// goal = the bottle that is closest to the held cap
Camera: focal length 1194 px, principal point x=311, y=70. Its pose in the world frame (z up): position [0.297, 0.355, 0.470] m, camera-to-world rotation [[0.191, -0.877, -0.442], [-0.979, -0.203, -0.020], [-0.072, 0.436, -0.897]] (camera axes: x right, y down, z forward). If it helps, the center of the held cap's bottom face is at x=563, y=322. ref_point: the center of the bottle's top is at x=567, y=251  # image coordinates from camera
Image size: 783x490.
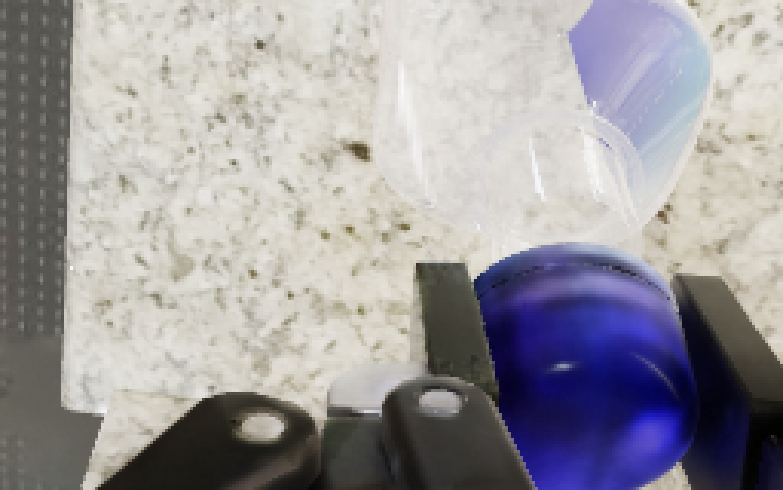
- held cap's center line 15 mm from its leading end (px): x=579, y=409
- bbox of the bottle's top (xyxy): [491, 186, 644, 312]
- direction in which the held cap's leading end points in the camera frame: [0.04, -0.57, 0.82]
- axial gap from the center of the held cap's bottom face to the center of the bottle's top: 0.034 m
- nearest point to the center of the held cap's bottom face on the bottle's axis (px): x=596, y=388
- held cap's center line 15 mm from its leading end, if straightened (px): x=577, y=395
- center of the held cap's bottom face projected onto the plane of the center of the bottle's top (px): x=539, y=192

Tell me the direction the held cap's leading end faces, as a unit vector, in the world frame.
[0.15, 0.06, -0.99]

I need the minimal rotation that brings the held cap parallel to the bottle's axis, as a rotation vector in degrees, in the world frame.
[-3, 8, 0]

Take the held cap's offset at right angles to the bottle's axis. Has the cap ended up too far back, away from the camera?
No

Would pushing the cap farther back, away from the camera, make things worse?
No

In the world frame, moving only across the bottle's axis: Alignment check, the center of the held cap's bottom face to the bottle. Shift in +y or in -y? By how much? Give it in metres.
0.008 m -y

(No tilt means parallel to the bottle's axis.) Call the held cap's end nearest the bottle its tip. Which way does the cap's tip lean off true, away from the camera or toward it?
Toward

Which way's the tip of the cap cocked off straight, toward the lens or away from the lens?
Toward

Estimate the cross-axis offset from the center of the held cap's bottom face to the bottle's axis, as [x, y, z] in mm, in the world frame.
[-10.1, -7.7, 0.0]
